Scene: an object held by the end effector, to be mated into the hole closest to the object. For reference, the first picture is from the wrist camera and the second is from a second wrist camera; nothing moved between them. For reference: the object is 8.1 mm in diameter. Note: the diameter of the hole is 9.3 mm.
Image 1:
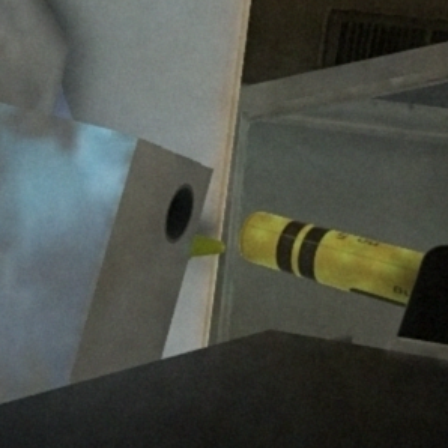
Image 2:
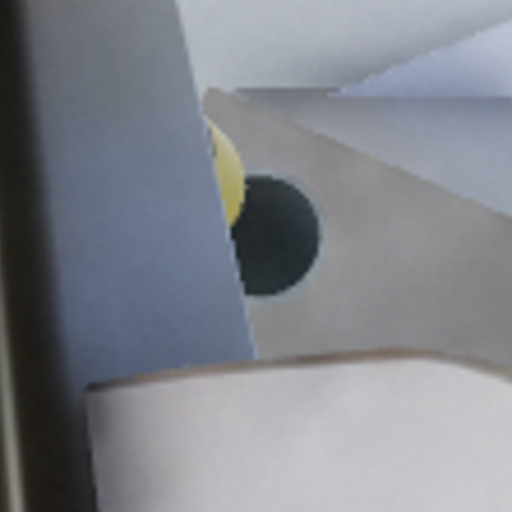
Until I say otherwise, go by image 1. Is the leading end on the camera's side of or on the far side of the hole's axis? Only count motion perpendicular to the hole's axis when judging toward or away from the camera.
Camera's side

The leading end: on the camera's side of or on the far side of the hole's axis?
Camera's side

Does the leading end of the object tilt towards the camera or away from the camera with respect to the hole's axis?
Away

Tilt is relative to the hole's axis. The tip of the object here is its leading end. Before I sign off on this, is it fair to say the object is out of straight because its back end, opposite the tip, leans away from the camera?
No

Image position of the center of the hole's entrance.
(179, 213)

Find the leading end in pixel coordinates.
(252, 235)

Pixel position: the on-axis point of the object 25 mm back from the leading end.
(396, 276)

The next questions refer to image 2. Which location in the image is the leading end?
(187, 187)

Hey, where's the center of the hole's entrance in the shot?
(257, 234)

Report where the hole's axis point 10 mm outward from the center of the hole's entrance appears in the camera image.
(232, 169)

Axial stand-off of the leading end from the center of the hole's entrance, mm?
15.3 mm

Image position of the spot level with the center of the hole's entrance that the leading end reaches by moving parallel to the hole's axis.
(230, 288)

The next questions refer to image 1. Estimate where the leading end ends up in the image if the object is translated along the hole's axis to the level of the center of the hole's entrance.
(168, 211)

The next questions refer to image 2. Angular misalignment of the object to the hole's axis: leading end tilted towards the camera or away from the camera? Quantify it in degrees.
Away, 8 degrees

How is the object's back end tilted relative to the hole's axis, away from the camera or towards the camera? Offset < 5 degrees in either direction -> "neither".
Towards
